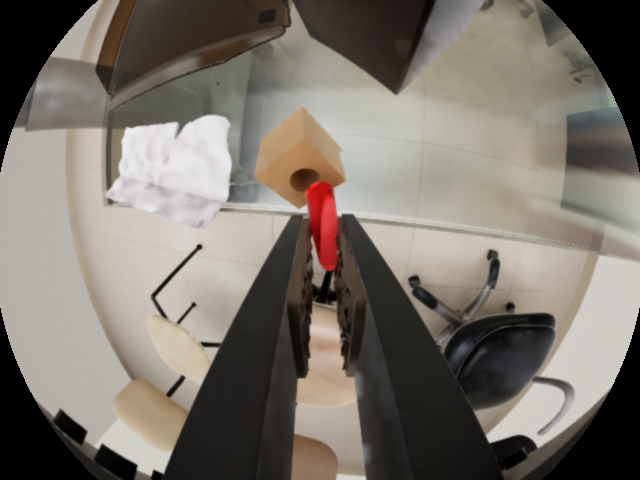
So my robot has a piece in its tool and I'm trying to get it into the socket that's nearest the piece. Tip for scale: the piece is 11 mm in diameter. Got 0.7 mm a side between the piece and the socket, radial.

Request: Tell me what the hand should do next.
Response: Move the piece 5.1 mm left and 2.1 mm closer to the camera. Then slide it straight in.
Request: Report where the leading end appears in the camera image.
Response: (319, 192)
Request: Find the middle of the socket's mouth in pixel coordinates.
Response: (305, 180)
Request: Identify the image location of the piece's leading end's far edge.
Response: (320, 202)
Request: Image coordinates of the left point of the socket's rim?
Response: (289, 182)
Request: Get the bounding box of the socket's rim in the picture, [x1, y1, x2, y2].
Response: [289, 168, 321, 192]
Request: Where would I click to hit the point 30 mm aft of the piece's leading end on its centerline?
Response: (328, 261)
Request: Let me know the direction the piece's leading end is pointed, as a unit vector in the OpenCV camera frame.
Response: [-0.09, -0.82, 0.57]
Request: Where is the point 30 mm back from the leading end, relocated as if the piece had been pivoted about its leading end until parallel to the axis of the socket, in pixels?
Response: (327, 262)
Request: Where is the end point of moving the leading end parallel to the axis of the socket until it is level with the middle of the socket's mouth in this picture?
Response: (318, 183)
